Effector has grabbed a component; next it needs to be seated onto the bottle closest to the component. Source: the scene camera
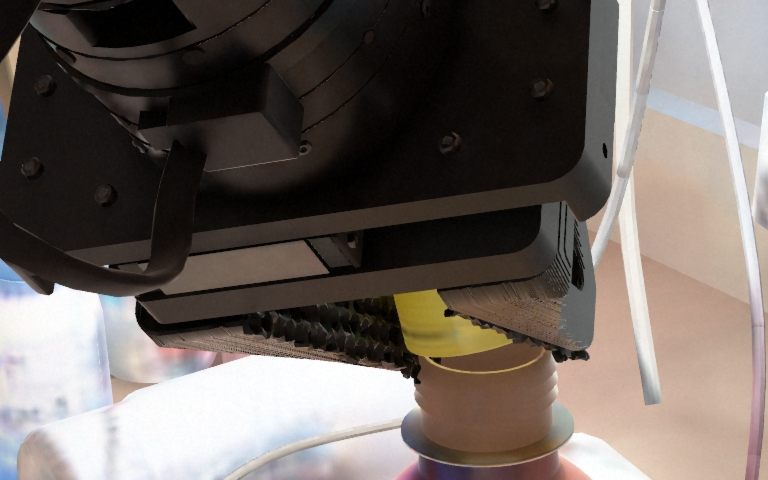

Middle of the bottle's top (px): (484, 347)
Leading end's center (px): (485, 325)
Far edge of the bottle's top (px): (483, 321)
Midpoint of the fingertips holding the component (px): (505, 331)
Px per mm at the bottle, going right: 5.3
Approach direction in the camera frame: [0.05, 0.93, 0.36]
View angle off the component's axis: 73.0°
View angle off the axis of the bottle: 66.4°
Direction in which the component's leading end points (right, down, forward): [0.26, 0.93, 0.25]
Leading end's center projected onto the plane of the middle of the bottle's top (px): (487, 355)
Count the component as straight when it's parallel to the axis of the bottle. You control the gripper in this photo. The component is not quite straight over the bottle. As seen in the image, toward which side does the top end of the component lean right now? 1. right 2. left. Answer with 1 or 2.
2
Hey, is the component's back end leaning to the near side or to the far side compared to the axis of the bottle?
Far side
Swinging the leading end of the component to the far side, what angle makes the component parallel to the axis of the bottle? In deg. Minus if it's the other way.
5.7
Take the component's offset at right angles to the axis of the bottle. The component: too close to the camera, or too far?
Too close
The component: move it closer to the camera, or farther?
Farther
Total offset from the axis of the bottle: 3.5 mm
